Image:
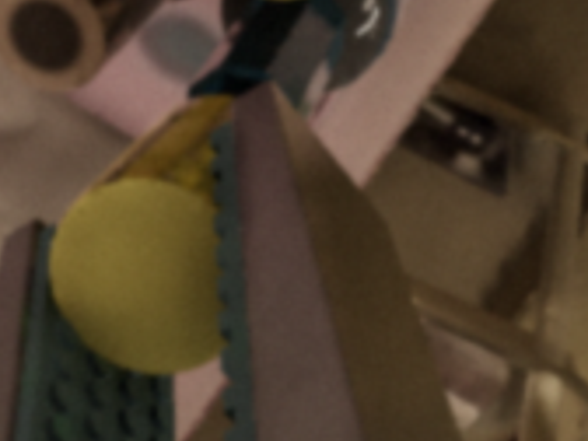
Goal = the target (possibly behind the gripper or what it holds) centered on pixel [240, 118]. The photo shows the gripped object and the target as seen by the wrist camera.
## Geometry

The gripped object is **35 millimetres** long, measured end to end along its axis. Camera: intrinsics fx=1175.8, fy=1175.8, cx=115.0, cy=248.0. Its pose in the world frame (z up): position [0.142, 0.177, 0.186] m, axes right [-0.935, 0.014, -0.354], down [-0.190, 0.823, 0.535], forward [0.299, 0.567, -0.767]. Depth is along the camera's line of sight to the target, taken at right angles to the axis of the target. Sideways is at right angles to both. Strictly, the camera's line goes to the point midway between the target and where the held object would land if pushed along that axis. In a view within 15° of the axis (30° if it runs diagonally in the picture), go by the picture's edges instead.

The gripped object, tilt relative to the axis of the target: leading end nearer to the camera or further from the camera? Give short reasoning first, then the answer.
If it were straight, the gripped object would be seen about 34° from end-on
It's seen about 20° from end-on
Its rear end leans 34 - 20 = 14° nearer to the camera, so its leading end points further from the camera
So: Further
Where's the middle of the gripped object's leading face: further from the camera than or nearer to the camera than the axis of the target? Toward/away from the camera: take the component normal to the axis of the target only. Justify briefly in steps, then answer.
Leading end at (220, 178), target at (240, 118)
Gap along the axis ≈ 17.2 mm
Pushed straight on, it lands at (257, 115)
Its miss has a component of 11.5 px nearer to the camera
Scale that way ≈ 6.43 px/mm
Offset = 11.5 / 6.43 = 1.8 mm
So: Nearer
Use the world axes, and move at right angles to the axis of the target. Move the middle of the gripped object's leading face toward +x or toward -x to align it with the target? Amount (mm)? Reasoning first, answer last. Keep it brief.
Move to the right ≈ -1.7 mm, along [-0.91, 0.41, 0.00]
Move further from the camera ≈ 1.8 mm, along [0.41, 0.91, 0.00]
x: -1.7 × -0.91 + 1.8 × 0.41 = 2.3 mm
So: 2.3 mm +x
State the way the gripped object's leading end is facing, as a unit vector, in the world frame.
[0.07, 0.24, -0.97]
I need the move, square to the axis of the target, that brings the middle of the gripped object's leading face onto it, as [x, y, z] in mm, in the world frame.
[2.3, 0.9, 0.0]
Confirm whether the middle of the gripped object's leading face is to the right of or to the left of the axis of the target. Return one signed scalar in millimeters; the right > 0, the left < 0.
1.7
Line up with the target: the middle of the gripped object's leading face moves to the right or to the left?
Left
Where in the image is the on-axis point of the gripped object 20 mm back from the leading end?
(183, 230)
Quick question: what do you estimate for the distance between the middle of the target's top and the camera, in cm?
16.1 cm
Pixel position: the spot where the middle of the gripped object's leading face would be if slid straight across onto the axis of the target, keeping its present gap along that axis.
(202, 181)
